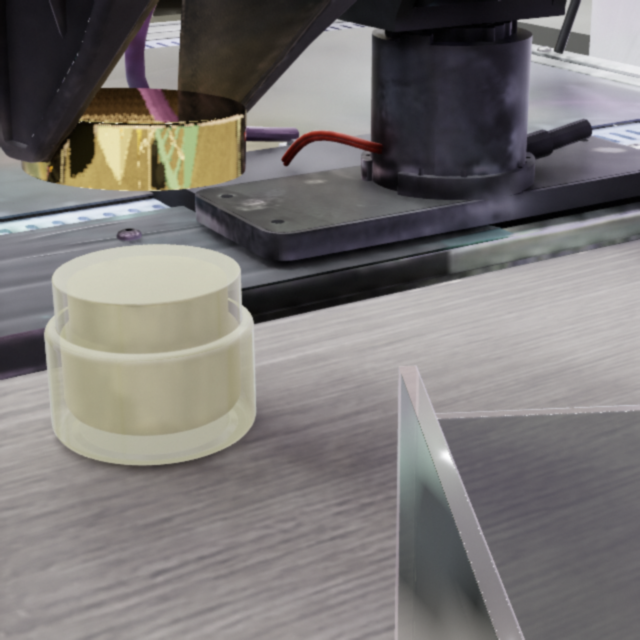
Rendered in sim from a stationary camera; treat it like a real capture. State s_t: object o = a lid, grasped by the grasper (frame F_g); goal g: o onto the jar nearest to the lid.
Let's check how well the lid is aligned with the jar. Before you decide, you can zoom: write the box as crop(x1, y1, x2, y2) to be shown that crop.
crop(0, 10, 330, 340)
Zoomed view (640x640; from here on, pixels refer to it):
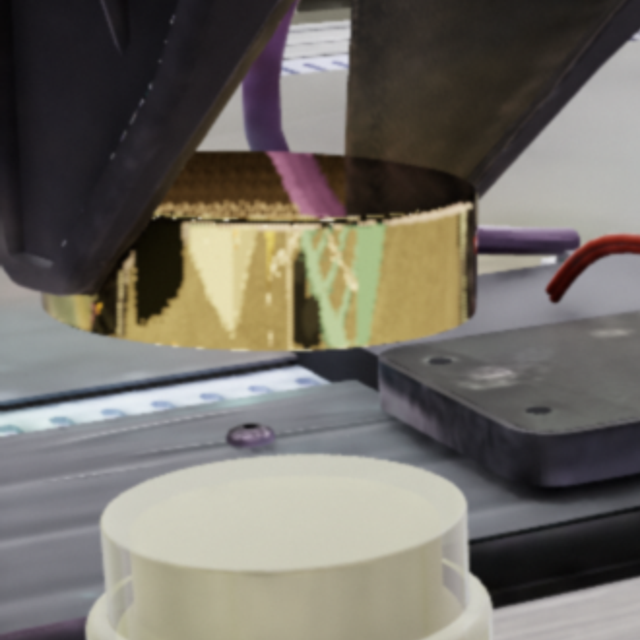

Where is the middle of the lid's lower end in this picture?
(261, 303)

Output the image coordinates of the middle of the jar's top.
(285, 507)

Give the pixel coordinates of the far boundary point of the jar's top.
(281, 453)

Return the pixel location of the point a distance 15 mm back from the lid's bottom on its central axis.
(260, 187)

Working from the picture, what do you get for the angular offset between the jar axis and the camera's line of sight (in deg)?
71.6°

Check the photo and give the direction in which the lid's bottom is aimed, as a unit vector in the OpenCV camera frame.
[-0.04, 0.95, 0.31]

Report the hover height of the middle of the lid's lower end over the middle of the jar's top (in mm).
27 mm

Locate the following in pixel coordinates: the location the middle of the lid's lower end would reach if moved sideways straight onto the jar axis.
(274, 305)

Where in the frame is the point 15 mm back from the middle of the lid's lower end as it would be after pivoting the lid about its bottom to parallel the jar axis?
(254, 188)

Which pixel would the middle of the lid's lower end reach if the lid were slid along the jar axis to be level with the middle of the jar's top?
(272, 505)

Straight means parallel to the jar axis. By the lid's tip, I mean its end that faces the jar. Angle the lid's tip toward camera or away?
away

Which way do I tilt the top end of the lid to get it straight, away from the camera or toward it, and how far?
Toward the camera, 2.3 degrees

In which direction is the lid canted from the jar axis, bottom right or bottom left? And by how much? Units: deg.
Left, 3.0°

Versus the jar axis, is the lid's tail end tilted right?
Yes

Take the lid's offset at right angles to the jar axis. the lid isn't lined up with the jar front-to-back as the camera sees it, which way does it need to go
forward, toward the camera

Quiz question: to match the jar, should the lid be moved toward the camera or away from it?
Toward it
